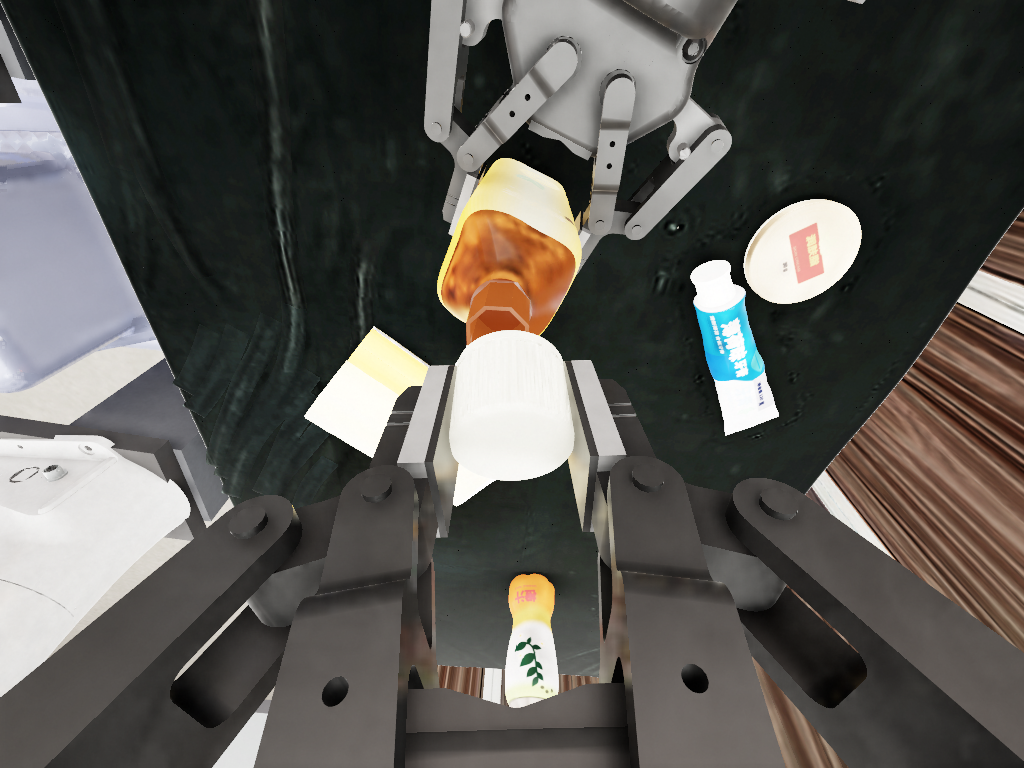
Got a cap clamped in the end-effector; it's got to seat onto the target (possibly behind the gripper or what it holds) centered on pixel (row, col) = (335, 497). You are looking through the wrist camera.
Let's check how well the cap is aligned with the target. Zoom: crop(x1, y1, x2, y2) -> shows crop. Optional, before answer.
crop(400, 180, 660, 440)
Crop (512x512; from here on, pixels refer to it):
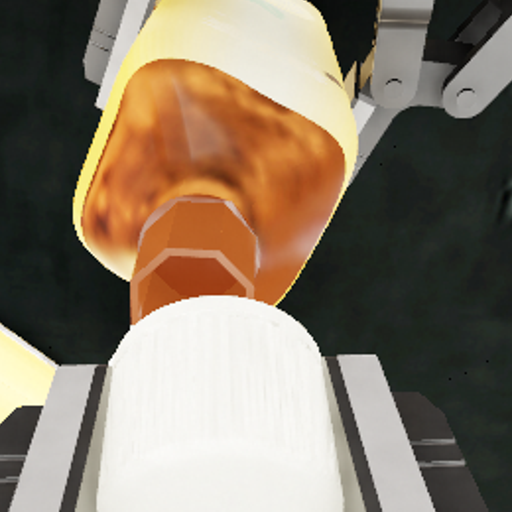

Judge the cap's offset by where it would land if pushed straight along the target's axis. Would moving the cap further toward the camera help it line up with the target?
No

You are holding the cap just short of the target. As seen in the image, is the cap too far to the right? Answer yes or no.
Yes

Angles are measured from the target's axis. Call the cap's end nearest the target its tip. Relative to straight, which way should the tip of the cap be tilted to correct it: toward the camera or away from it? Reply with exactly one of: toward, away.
away

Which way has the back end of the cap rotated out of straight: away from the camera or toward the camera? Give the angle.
Away from the camera, 9°
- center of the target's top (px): x=192, y=306
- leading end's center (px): x=217, y=379
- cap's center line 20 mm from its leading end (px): x=219, y=493
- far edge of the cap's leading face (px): x=206, y=450
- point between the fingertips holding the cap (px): x=219, y=445
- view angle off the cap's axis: 43 deg
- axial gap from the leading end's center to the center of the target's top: 34 mm
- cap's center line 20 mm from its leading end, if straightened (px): x=209, y=473
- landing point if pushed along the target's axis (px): x=226, y=272
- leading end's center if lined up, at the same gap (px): x=175, y=417
